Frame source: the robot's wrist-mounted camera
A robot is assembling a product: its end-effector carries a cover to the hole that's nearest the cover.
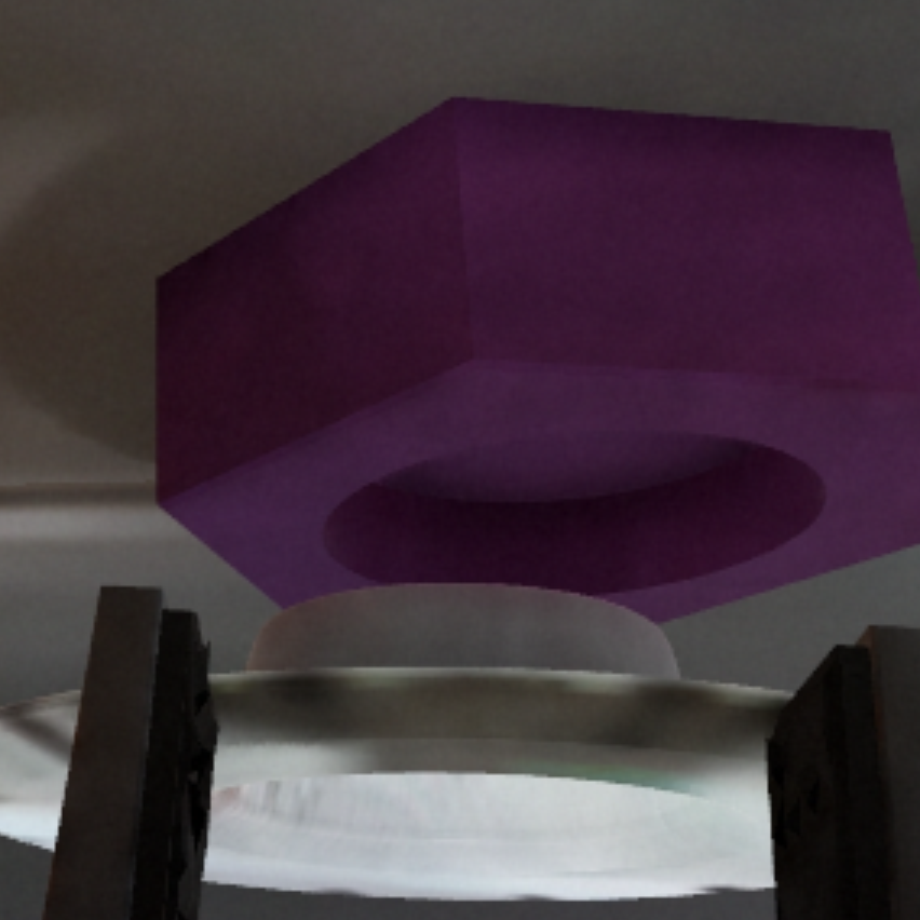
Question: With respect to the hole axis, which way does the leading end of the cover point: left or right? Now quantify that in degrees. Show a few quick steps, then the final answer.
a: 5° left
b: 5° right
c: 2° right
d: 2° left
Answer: Leading end at [461, 636]
10 mm back along its center line: [460, 737]
If it were straight, that would be at [468, 736]
The difference has a component of 8.0 px left
At about 10.27 px/mm, that's 8.0 / 10.27 = 0.8 mm
Its tail end leans asin(0.8 / 10) = 5° that way, so its leading end points right
=> b
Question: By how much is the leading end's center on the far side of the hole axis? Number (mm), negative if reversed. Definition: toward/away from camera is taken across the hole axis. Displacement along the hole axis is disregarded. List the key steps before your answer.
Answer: Leading end at [461, 636], hole at [571, 524]
Gap along the axis ≈ 10.6 mm
Pushed straight in, it lands at [453, 536]
Its miss has a component of 2.0 px away from the camera
Scale that way ≈ 3.23 px/mm
Offset = 2.0 / 3.23 = 0.6 mm
=> 0.6
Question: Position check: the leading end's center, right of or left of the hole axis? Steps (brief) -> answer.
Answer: Leading end at [461, 636], hole at [571, 524]
Gap along the axis ≈ 10.6 mm
Pushed straight in, it lands at [453, 536]
Its miss has a component of 118.4 px left
Scale that way ≈ 9.87 px/mm
Offset = 118.4 / 9.87 = 12.0 mm
=> Left
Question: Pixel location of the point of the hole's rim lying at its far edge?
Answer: [571, 598]
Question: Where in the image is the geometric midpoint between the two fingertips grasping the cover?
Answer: [501, 676]
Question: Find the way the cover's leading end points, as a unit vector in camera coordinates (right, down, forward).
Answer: [0.03, -0.91, 0.41]
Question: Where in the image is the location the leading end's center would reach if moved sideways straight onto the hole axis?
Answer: [581, 626]
